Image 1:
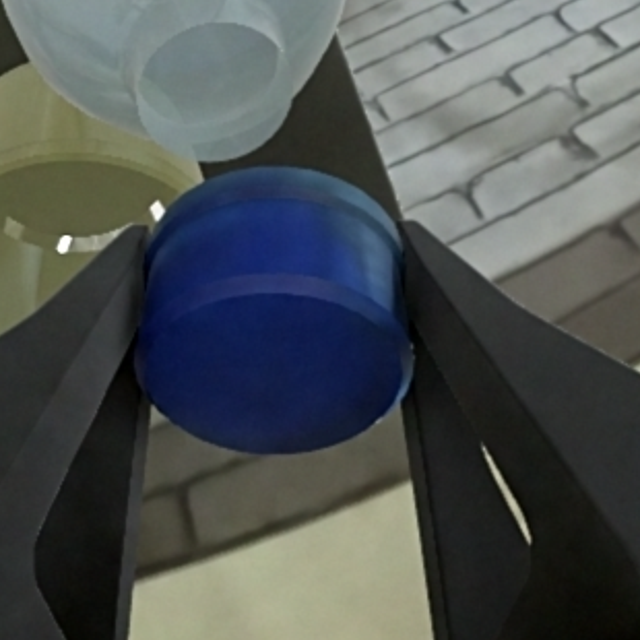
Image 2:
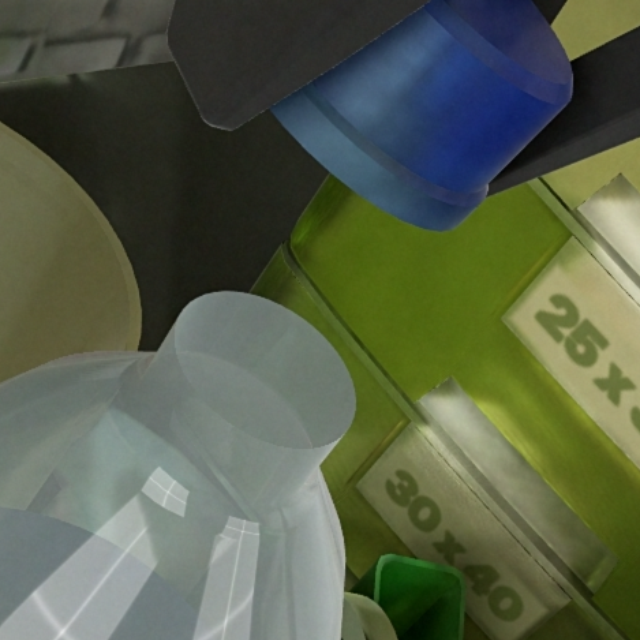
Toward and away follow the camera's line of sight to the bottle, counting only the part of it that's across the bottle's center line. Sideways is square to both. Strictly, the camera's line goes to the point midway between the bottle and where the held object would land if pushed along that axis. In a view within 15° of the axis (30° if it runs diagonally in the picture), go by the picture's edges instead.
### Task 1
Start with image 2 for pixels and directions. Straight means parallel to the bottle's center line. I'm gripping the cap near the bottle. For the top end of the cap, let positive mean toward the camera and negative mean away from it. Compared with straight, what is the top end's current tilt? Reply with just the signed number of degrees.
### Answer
-10

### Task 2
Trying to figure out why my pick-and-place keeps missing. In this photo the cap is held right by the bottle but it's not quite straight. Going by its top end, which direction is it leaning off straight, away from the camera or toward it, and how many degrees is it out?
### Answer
Away from the camera, 10°

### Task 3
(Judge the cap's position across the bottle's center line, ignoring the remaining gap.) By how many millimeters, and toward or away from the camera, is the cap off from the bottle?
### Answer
5.2 mm away from the camera.

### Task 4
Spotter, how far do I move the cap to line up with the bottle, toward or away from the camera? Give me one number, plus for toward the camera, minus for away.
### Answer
+5.2 mm

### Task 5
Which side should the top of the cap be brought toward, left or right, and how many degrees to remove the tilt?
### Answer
Left, 8°

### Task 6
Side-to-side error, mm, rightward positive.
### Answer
-8.6 mm

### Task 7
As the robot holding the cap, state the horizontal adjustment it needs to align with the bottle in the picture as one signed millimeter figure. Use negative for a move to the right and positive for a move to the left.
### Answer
-8.6 mm
